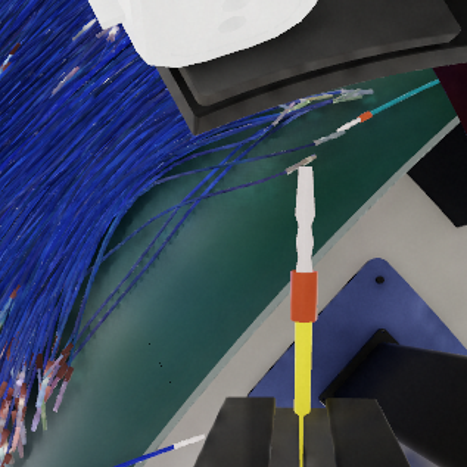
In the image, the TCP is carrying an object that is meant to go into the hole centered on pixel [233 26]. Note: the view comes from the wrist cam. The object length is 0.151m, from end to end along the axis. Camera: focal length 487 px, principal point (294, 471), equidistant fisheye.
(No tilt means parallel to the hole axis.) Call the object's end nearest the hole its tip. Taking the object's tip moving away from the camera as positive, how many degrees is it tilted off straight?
-4.6°
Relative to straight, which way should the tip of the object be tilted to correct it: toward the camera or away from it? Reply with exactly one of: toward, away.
away
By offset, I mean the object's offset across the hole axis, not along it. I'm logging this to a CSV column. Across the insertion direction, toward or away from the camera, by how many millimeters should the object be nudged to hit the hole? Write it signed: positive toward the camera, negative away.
7
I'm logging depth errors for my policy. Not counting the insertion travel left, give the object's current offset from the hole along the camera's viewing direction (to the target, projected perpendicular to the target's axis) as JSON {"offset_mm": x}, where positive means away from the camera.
{"offset_mm": 7}
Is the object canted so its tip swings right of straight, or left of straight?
Right
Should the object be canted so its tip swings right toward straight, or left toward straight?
Left
